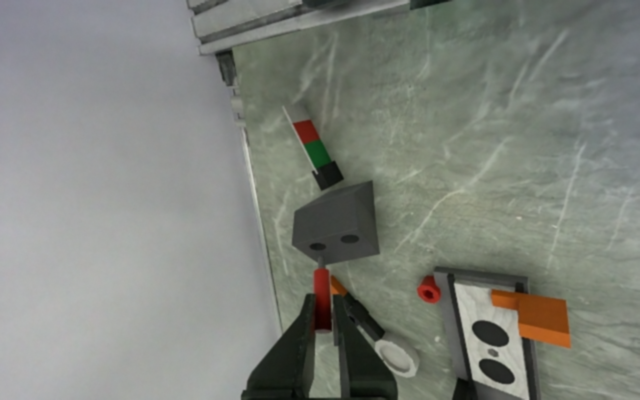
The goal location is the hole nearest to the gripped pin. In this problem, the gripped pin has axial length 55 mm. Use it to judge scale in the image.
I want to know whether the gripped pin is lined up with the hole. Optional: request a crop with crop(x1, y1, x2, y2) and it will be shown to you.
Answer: crop(280, 210, 390, 320)
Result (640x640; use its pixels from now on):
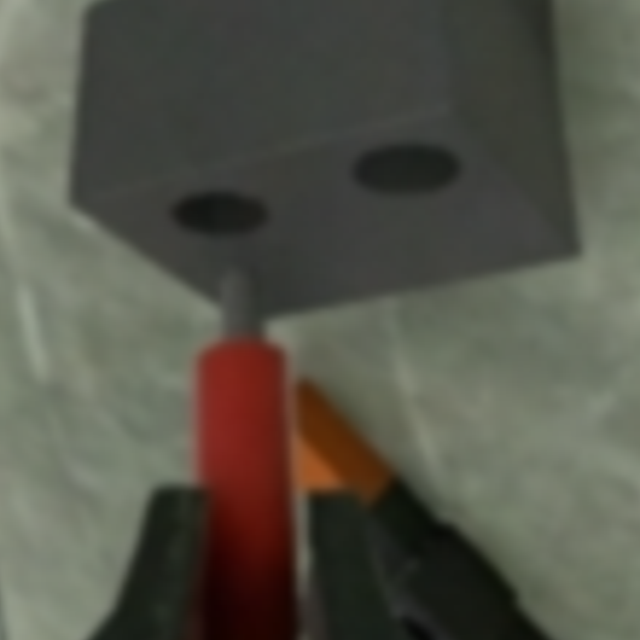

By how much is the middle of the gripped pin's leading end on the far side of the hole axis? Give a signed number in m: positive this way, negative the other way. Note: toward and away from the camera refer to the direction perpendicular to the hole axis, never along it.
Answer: -0.0044

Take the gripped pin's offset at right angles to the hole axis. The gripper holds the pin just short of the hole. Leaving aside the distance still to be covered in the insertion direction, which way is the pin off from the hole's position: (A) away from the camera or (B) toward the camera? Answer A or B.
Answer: B

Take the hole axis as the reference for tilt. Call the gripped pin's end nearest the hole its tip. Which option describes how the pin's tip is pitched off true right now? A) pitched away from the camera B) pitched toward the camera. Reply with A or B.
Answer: A

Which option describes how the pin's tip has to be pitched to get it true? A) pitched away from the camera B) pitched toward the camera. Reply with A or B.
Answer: B

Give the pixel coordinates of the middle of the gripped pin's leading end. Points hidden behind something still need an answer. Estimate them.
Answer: (242, 269)

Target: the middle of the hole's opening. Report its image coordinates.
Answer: (220, 214)

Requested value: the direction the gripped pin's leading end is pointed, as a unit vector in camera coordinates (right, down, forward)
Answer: [-0.01, -0.76, 0.65]

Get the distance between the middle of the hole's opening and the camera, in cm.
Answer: 21.3 cm

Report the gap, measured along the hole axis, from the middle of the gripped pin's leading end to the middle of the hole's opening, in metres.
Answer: 0.0104 m

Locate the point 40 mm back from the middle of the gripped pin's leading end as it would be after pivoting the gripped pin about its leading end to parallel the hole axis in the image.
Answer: (239, 576)

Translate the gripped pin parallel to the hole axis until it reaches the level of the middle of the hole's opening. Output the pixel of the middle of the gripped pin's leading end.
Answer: (243, 201)

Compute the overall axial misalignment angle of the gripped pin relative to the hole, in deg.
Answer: 4°
